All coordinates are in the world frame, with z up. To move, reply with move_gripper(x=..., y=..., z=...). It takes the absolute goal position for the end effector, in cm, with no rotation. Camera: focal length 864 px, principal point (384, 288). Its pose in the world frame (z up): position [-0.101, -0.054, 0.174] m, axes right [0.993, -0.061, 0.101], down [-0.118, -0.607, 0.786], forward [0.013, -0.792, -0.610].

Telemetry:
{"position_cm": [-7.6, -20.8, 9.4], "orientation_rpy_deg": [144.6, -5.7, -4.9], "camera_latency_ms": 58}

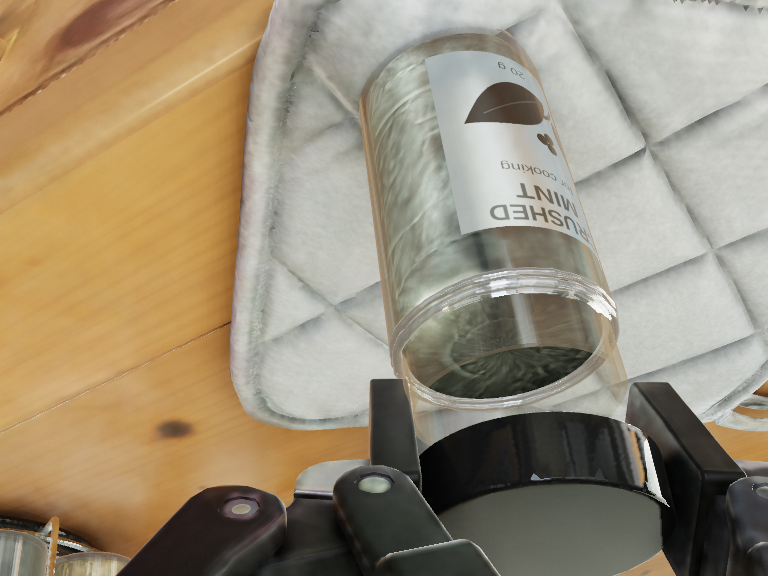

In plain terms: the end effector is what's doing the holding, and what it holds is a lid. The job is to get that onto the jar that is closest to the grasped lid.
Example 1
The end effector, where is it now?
[-7.6, -20.8, 9.4]
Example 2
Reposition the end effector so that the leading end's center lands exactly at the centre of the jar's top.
move_gripper(x=-7.7, y=-20.3, z=8.2)
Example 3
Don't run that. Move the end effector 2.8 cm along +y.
move_gripper(x=-7.6, y=-18.0, z=9.4)
